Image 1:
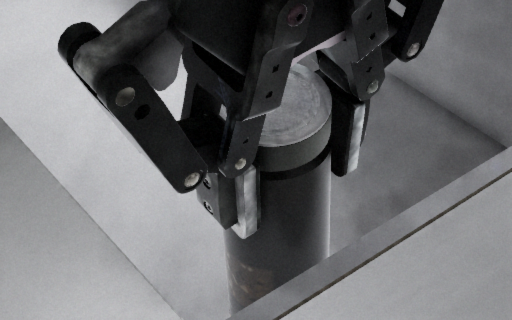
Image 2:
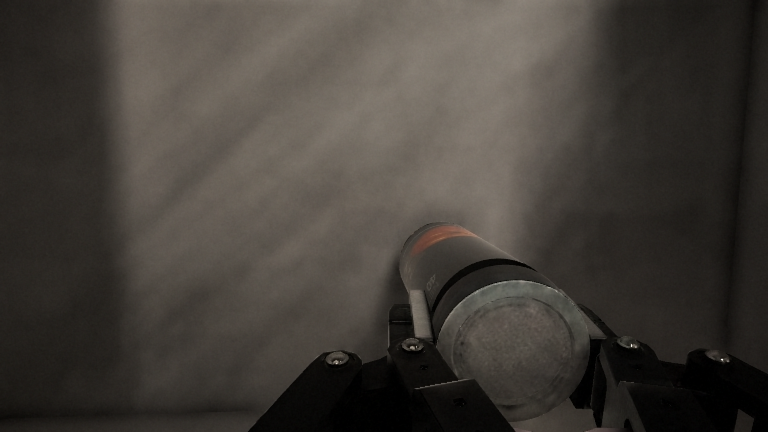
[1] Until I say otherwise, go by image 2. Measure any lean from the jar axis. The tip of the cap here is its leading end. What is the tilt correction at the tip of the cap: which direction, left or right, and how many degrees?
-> Left, 3°
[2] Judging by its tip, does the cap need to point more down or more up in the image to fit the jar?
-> down
